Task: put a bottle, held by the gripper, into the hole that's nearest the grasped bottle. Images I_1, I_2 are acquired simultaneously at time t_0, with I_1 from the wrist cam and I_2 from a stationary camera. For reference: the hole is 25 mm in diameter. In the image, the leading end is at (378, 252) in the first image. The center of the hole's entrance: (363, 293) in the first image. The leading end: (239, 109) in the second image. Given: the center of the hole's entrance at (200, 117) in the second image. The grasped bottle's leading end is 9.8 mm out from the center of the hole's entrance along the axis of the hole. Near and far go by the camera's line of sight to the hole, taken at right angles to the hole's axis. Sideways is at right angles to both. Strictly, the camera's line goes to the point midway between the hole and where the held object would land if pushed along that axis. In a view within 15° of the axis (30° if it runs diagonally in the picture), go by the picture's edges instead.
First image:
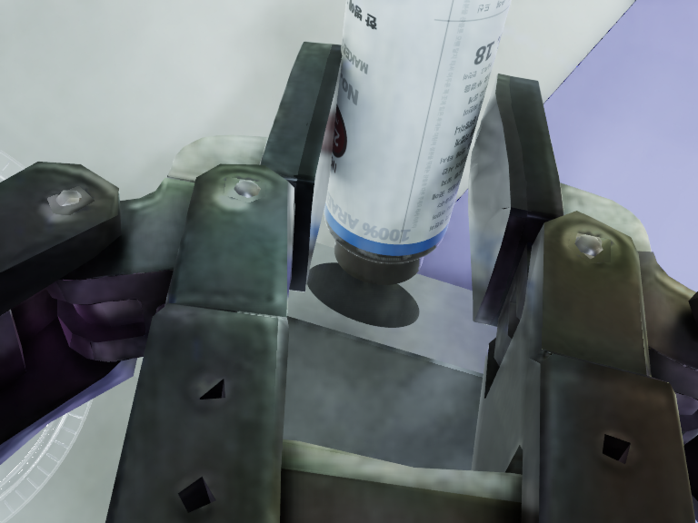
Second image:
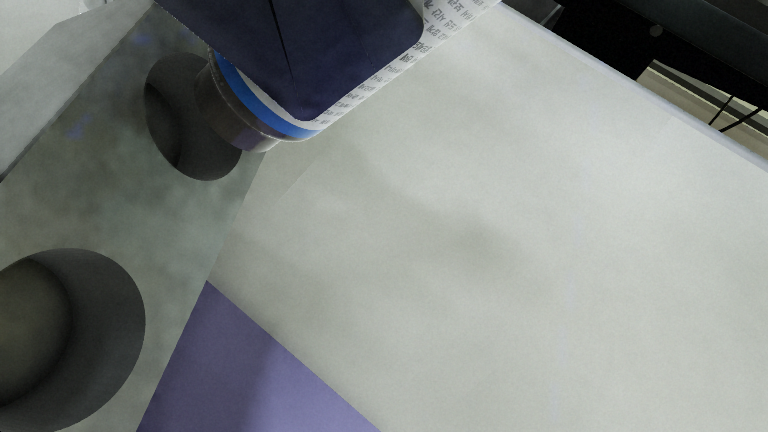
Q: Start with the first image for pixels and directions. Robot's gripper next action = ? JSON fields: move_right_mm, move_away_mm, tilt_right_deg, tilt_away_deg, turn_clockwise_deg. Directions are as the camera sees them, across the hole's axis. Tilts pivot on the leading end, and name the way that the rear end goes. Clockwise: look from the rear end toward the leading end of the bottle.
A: {"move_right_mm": 0.0, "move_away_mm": 0.0, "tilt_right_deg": 7, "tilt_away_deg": 21, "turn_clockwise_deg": 0}
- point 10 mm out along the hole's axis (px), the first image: (378, 252)
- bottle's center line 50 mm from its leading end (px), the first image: (423, 18)
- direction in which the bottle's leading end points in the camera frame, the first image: [-0.11, 0.71, 0.70]
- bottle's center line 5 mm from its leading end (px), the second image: (255, 95)
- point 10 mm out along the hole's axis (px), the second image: (239, 109)
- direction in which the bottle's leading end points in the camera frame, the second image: [-0.76, 0.40, 0.52]
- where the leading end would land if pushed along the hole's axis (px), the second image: (200, 117)
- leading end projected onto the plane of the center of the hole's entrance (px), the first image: (363, 293)
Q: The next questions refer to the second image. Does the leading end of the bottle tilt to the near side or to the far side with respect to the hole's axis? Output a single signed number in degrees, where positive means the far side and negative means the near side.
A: 2
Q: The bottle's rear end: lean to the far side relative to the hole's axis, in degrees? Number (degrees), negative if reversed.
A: -2
